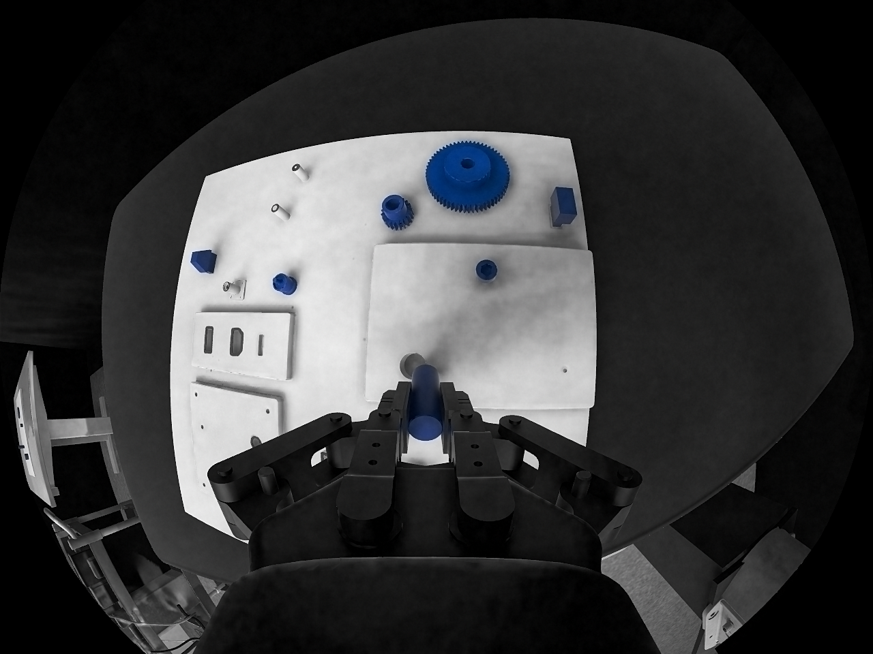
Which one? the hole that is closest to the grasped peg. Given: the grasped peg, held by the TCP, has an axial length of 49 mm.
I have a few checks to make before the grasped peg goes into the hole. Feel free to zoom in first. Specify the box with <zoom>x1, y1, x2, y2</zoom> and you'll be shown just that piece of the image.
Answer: <zoom>340, 330, 490, 480</zoom>
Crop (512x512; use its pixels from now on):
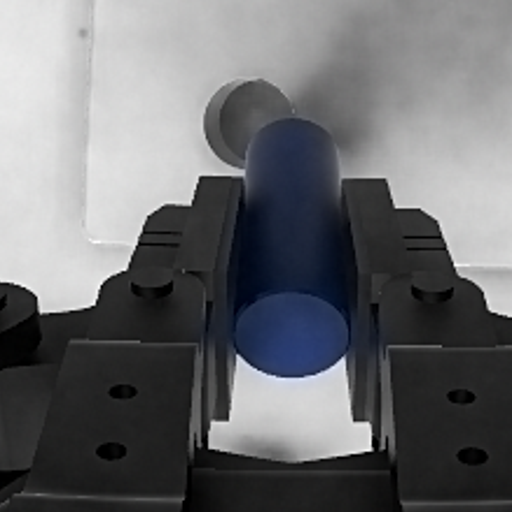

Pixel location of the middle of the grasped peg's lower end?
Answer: (292, 157)

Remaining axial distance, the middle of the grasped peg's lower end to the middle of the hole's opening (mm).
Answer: Unclear when looking along the axis: roughly 5 to 25 mm. A look from the side would settle it.

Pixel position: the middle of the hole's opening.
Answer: (249, 123)

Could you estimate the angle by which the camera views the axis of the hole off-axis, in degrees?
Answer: 10°

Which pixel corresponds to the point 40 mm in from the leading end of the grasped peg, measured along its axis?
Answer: (291, 296)

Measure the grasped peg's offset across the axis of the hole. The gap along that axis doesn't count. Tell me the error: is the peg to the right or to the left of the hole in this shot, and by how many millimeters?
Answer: To the right, 9 millimeters

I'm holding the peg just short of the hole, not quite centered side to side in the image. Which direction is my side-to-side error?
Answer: Rightward.

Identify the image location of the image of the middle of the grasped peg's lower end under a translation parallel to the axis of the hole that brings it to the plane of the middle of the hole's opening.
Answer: (298, 155)

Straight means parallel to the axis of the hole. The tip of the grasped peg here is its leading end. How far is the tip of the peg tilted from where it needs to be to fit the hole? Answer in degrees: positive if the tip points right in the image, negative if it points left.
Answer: -7°

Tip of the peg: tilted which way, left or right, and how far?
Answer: 7° to the left

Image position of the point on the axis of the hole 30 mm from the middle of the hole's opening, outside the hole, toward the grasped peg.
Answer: (215, 128)

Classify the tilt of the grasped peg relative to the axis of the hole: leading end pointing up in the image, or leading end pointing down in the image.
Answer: Up

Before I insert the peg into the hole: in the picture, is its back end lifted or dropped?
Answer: Dropped

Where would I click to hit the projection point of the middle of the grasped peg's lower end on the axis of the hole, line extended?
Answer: (241, 124)

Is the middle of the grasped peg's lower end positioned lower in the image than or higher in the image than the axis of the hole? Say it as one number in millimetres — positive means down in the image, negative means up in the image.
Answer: 6
